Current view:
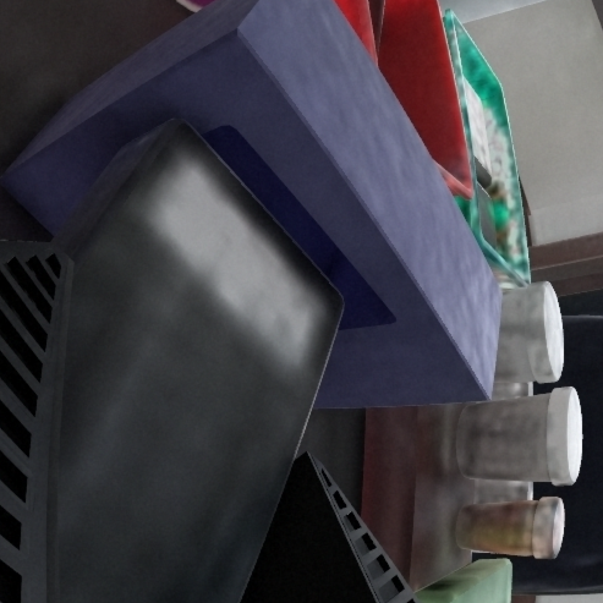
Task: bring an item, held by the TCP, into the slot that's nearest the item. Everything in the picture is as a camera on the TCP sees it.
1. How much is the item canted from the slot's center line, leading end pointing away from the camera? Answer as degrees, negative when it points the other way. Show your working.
If it were straight, the item would be seen about 52° from end-on
It's seen about 51° from end-on
Its rear end leans 52 - 51 = 1° closer to the camera, so its leading end points farther from the camera
Answer: 1
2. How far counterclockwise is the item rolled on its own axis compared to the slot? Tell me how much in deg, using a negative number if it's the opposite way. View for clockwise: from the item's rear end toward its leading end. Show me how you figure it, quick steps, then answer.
Across its leading end, its midline runs from [156, 124] to [312, 304]
Matched to the slot, that would run from [158, 123] to [311, 304]
So it's rolled about 1° counterclockwise
Answer: 1
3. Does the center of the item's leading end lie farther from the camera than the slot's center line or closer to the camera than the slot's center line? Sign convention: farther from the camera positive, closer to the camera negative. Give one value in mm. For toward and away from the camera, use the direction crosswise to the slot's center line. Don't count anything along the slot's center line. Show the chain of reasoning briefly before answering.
Leading end at [242, 222], slot at [283, 245]
Gap along the axis ≈ 1.8 mm
Pushed straight in, it lands at [245, 216]
Its miss has a component of 10.9 px closer to the camera
Scale that way ≈ 3.07 px/mm
Offset = 10.9 / 3.07 = 3.6 mm
Answer: -3.6
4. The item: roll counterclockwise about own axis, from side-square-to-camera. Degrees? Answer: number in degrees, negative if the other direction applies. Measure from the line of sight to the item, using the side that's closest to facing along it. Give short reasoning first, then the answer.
Across its leading end, its midline runs from [156, 124] to [312, 304]
Square to the camera, that would run from [125, 165] to [359, 280]
So it's rolled about 34° clockwise
Answer: -34
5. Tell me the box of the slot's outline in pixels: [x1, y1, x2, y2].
[157, 128, 391, 332]
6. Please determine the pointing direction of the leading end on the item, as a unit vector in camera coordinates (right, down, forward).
[0.36, -0.71, 0.60]
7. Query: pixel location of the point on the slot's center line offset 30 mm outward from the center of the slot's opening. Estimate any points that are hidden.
[232, 369]
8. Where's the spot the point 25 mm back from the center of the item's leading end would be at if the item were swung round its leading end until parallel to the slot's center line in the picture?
[193, 324]
